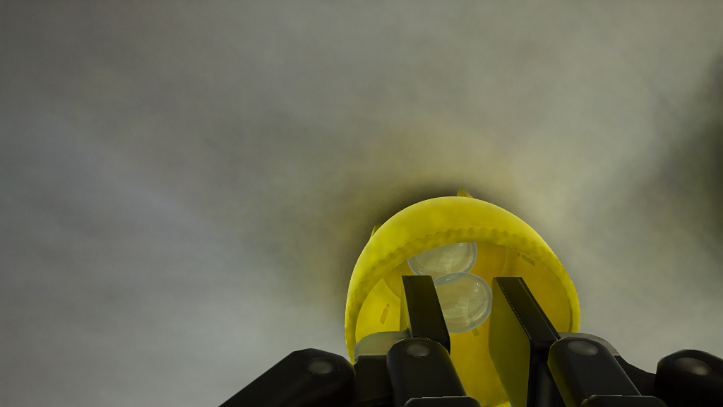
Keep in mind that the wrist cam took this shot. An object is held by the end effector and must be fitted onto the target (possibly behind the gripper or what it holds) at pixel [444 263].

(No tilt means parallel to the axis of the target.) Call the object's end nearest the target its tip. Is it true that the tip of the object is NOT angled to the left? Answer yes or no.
yes
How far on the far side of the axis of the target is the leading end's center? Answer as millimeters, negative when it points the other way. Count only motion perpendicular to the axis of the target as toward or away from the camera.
2.5
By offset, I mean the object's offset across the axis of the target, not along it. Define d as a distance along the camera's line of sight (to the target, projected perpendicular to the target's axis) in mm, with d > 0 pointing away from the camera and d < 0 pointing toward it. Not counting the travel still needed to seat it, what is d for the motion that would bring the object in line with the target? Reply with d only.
-2.5
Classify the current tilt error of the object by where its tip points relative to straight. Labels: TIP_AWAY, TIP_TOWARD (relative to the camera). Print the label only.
TIP_TOWARD
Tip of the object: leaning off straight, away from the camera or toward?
Toward
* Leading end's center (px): (455, 295)
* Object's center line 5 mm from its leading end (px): (458, 309)
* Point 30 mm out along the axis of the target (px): (464, 334)
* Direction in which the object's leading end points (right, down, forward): [-0.02, -0.62, 0.79]
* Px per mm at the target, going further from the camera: 3.0
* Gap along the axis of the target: 11.7 mm
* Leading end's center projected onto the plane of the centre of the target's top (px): (448, 270)
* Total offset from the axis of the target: 2.6 mm
